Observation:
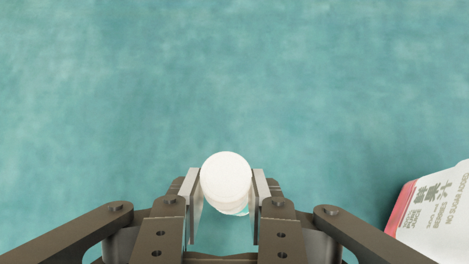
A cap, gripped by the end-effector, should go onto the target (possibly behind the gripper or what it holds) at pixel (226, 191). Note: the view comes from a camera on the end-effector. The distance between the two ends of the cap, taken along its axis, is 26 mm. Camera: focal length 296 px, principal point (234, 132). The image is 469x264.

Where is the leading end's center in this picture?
(225, 187)
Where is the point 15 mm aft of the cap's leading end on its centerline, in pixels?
(225, 181)
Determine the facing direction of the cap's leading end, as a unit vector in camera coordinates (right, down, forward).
[-0.03, 0.38, 0.93]
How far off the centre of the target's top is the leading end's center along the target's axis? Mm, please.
Hard to tell when looking along the axis: probably 1 to 19 mm. A side view would settle it.
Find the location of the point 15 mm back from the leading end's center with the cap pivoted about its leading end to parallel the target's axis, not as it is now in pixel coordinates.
(221, 183)
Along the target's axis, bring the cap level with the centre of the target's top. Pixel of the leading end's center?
(226, 188)
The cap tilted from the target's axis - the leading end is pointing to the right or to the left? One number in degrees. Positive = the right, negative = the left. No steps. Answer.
-8.7
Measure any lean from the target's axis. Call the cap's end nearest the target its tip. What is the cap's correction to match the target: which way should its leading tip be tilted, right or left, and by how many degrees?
Right, 8.7 degrees
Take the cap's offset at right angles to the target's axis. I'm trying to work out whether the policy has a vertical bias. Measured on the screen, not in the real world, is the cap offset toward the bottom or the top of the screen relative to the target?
Top
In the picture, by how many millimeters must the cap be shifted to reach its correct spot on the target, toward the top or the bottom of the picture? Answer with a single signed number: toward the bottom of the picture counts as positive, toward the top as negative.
+2.0 mm
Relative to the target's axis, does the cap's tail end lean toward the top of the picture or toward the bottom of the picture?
up
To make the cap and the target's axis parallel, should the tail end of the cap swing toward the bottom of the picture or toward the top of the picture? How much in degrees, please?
down, 5.4°
